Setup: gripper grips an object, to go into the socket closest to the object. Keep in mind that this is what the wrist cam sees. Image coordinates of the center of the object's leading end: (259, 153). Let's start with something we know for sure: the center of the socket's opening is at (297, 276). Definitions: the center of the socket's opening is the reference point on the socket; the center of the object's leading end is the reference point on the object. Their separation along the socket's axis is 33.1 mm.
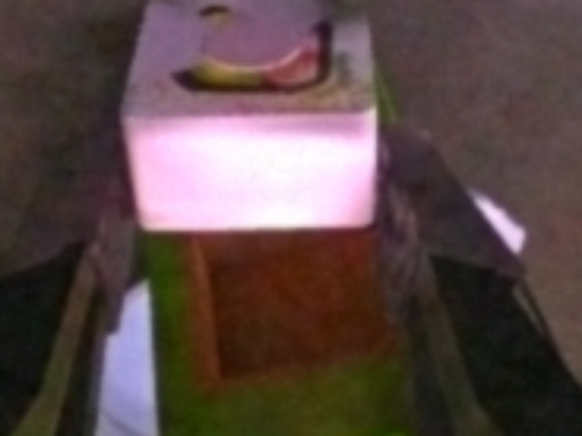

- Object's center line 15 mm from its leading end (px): (254, 80)
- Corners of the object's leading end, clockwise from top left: (165, 91), (363, 86), (374, 228), (137, 232)
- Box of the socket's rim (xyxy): [192, 183, 418, 382]
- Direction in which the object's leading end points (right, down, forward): [0.07, 0.82, 0.57]
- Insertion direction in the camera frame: [0.22, 0.76, 0.62]
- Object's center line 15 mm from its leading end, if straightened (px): (241, 86)
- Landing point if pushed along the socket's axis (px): (293, 277)
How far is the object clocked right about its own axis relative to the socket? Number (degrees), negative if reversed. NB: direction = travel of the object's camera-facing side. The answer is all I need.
-8
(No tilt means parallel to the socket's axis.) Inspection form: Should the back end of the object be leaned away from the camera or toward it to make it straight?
The back end should be leaned 3° toward the camera.
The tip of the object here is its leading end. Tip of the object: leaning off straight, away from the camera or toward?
Toward
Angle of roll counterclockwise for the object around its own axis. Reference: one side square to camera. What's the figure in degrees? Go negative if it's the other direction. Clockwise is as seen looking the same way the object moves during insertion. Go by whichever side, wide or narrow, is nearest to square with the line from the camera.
-5
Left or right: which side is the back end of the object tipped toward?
Right
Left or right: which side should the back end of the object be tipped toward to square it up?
Left
